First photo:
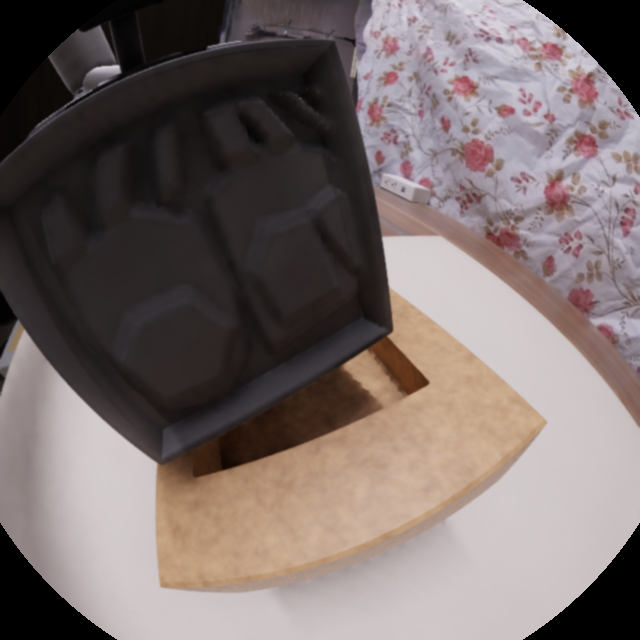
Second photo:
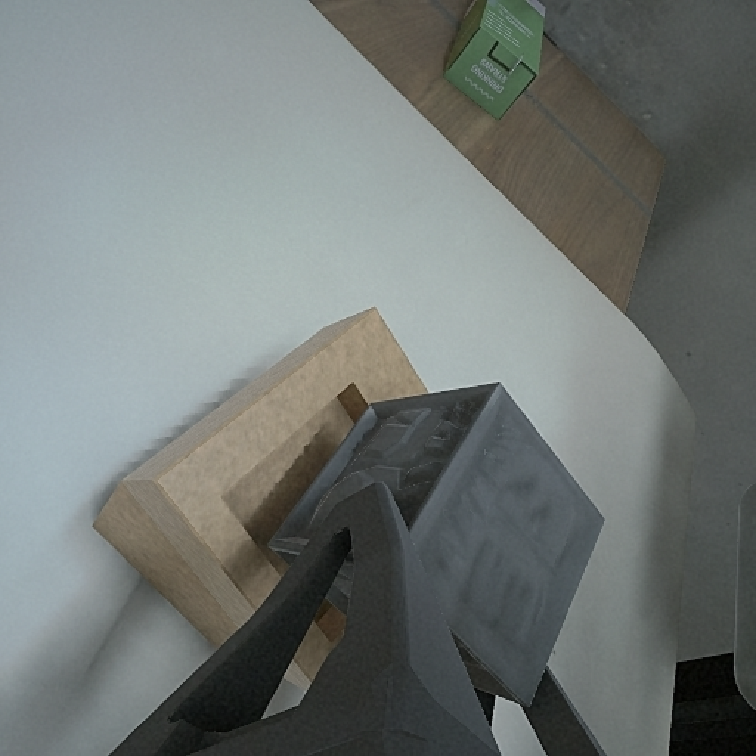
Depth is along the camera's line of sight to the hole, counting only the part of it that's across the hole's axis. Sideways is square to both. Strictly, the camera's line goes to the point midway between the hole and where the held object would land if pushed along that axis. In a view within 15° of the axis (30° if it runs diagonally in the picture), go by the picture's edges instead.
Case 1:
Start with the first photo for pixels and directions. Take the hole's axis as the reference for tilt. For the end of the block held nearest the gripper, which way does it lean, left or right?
left
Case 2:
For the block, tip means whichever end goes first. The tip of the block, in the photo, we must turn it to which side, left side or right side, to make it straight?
left
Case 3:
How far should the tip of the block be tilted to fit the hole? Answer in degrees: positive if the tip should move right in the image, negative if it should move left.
-1.9°
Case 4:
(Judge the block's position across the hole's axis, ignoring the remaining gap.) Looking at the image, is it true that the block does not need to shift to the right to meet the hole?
No
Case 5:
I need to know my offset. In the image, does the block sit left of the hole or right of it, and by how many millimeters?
Left of it, 7.5 mm
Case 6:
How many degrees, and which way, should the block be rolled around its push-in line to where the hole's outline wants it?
10.5° clockwise.
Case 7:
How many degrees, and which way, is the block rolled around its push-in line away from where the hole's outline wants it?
10.5° counterclockwise.
